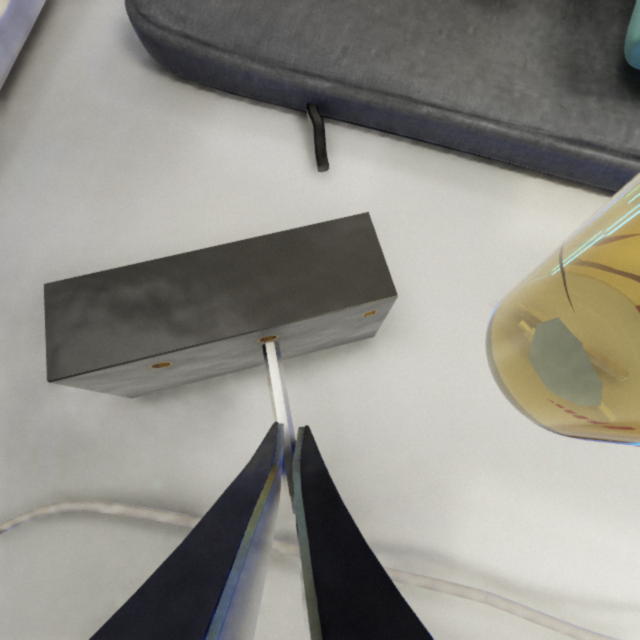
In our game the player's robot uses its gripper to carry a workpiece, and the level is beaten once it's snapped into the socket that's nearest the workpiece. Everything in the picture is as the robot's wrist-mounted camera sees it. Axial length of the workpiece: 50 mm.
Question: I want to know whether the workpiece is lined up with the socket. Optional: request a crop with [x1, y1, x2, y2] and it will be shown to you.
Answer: [210, 310, 340, 440]
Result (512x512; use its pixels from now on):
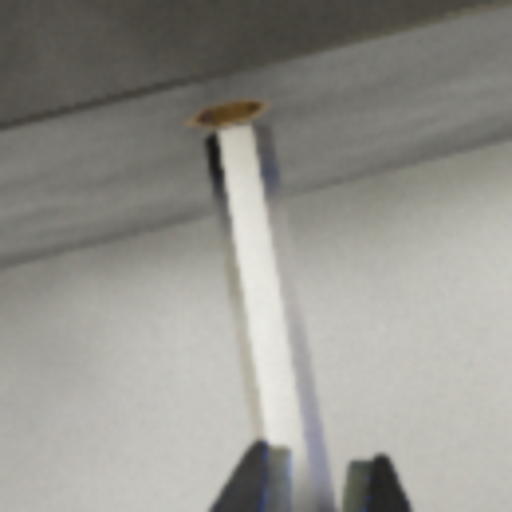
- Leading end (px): [238, 132]
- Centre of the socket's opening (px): [228, 113]
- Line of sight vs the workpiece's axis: 75°
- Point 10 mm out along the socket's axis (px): [254, 227]
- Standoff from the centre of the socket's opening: 2.6 mm
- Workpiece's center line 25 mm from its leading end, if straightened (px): [307, 438]
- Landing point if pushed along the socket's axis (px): [231, 102]
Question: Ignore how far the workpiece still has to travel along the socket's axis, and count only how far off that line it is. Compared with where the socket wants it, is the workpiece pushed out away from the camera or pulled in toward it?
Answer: Pulled in
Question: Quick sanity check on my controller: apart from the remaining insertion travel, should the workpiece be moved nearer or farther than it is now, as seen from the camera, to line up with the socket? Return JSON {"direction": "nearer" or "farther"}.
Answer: {"direction": "farther"}
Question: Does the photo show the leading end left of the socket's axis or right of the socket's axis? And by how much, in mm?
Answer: Right, 0.4 mm
